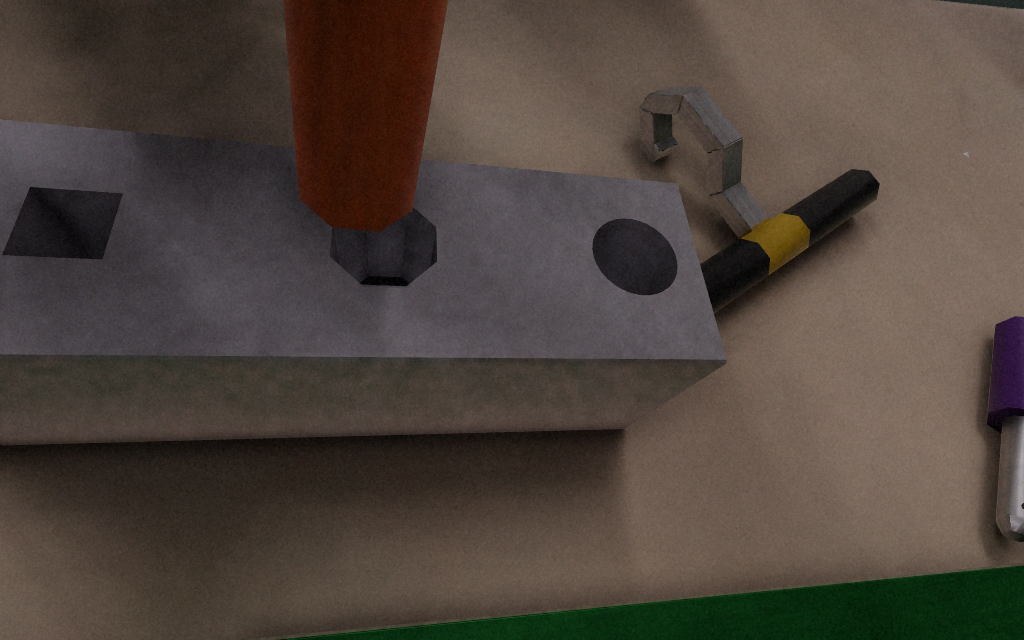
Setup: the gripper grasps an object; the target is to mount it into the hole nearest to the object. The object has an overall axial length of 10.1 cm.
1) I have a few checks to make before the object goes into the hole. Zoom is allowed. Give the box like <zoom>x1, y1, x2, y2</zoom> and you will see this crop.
<zoom>50, 0, 580, 530</zoom>
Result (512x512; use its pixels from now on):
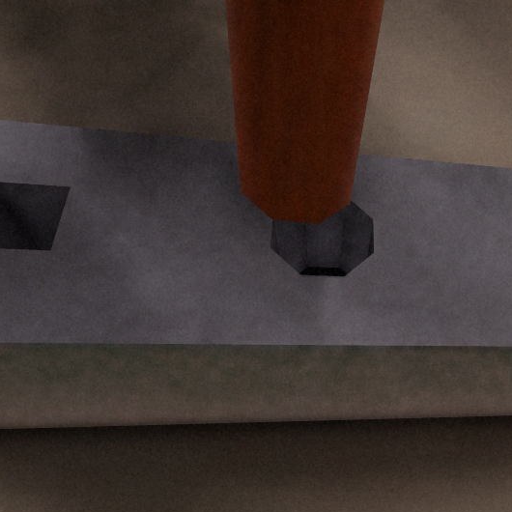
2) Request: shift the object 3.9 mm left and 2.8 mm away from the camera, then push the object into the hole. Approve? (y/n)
No. That move goes the wrong way. Tilt the object's back end 4° left and 5° towards the camera, pivoting on its leading end. Shift the object 3.9 mm right and 2.8 mm away from the camera. Then slide it straight in.
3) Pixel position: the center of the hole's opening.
[323, 232]
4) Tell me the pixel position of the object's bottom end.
[297, 184]
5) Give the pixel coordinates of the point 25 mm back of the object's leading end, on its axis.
[305, 15]
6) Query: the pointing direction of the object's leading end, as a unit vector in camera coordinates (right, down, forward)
[-0.27, 0.52, 0.81]
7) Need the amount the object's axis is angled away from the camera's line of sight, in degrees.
45°
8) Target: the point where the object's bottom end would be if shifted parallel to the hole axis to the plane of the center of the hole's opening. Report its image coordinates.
[301, 245]
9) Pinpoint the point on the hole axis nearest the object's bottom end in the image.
[324, 170]
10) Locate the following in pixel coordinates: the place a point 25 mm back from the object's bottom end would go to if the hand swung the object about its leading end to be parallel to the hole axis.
[288, 25]
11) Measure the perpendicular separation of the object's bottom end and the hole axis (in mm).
4.8 mm
